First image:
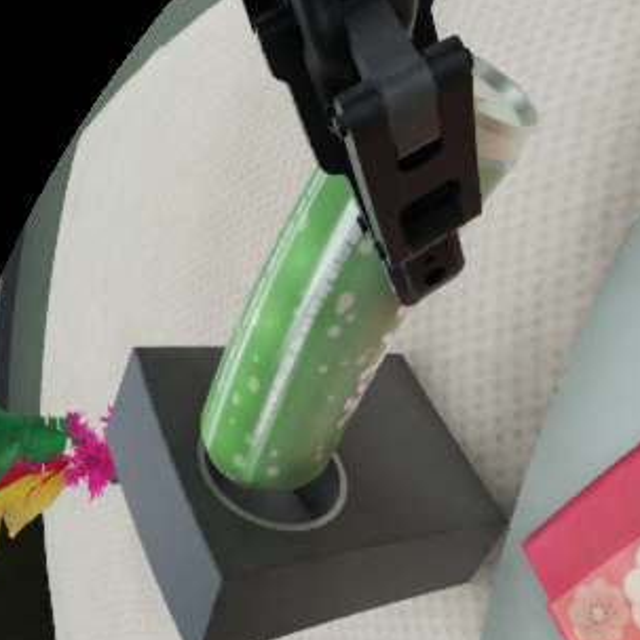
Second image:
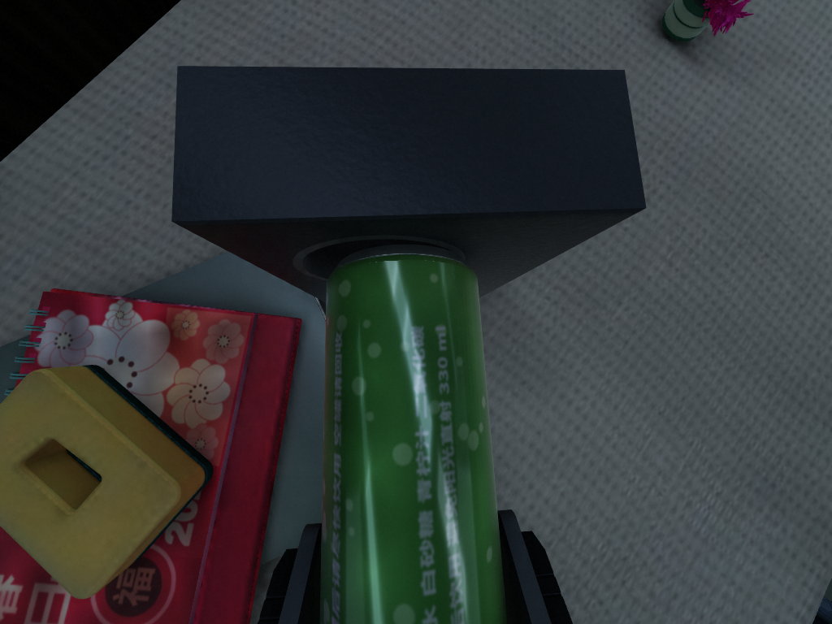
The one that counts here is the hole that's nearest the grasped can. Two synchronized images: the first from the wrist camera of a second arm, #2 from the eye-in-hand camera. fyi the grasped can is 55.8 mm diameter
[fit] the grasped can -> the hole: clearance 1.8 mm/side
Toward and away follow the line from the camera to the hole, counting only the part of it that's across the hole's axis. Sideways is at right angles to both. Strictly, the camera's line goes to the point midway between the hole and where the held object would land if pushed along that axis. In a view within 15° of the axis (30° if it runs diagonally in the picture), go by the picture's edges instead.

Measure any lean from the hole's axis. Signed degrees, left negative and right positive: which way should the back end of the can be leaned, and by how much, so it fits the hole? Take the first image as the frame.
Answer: +2°

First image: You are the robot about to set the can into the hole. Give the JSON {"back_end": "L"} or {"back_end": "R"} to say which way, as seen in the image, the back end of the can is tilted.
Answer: {"back_end": "L"}

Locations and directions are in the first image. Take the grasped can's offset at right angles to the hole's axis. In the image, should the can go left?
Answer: No

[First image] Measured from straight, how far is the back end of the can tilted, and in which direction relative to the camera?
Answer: 4°, toward the camera
